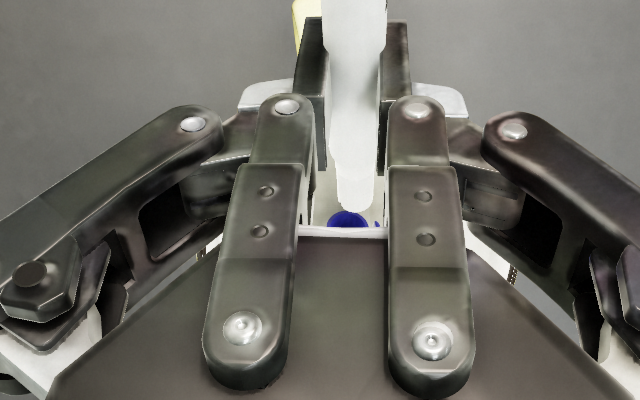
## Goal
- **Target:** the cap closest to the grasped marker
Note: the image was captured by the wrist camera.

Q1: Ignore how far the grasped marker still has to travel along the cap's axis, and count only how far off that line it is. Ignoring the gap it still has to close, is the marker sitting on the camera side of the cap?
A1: No
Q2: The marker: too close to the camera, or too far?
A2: Too far
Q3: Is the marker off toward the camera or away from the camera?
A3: away from the camera
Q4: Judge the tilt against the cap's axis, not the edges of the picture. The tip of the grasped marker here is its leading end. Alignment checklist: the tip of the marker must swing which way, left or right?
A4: left
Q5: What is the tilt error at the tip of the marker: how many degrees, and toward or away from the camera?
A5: 3° away from the camera
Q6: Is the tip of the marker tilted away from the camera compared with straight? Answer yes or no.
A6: yes
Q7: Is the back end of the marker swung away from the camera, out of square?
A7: No
